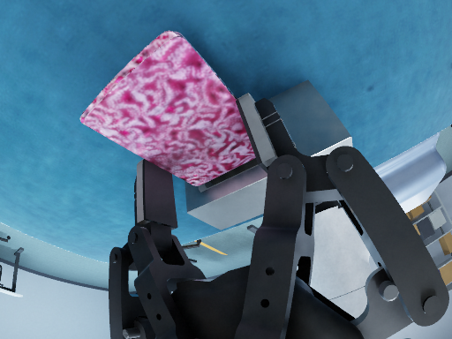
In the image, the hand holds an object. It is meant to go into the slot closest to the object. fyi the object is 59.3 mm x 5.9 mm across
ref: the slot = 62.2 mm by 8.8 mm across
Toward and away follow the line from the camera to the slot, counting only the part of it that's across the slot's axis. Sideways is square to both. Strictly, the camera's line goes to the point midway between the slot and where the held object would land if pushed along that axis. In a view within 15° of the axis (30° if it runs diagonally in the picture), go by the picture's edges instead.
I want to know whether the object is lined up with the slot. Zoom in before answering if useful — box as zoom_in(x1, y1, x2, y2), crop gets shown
zoom_in(40, 0, 320, 280)
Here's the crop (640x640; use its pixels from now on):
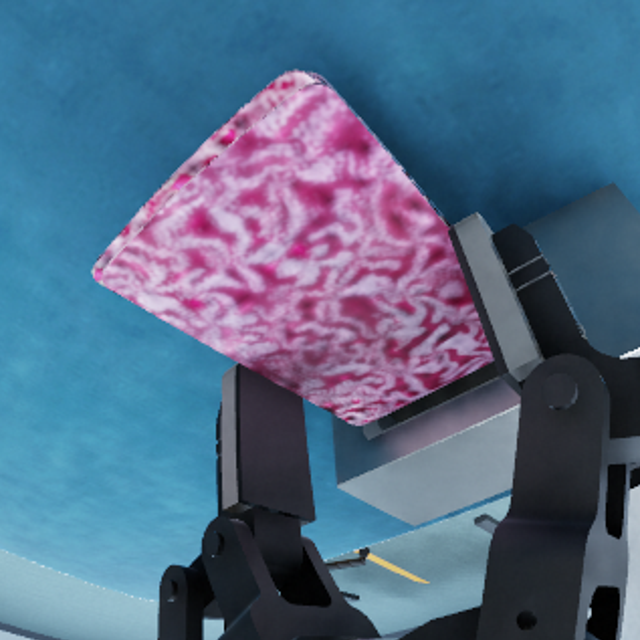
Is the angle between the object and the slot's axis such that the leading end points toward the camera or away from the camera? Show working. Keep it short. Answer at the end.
If it were straight, the object would be seen about 42° from end-on
It's seen about 38° from end-on
Its back end leans 42 - 38 = 4° toward the camera, so its leading end points away from the camera
Answer: Away
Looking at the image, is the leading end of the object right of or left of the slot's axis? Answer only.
Left
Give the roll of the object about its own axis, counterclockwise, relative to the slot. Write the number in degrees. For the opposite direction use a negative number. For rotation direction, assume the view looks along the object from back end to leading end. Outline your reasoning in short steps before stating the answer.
Across its leading end, its midline runs from (362, 418) to (527, 333)
Matched to the slot, that would run from (362, 419) to (527, 332)
So it's rolled about 1° clockwise
Answer: -1
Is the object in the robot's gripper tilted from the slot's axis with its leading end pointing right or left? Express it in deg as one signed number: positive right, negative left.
+4
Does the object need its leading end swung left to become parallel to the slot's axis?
Yes
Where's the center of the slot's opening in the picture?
(465, 378)
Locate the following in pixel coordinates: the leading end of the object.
(439, 378)
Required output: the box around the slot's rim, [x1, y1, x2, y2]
[376, 320, 567, 432]
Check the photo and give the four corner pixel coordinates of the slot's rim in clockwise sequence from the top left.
(376, 409), (556, 320), (567, 343), (379, 432)
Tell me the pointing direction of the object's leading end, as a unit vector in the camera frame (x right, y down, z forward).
[0.51, 0.37, 0.78]
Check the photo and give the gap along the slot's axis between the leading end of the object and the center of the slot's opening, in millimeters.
7.9 mm
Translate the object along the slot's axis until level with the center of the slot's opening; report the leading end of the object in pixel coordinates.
(452, 391)
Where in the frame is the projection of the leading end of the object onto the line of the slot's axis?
(453, 364)
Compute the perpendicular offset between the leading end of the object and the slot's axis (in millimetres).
5.4 mm
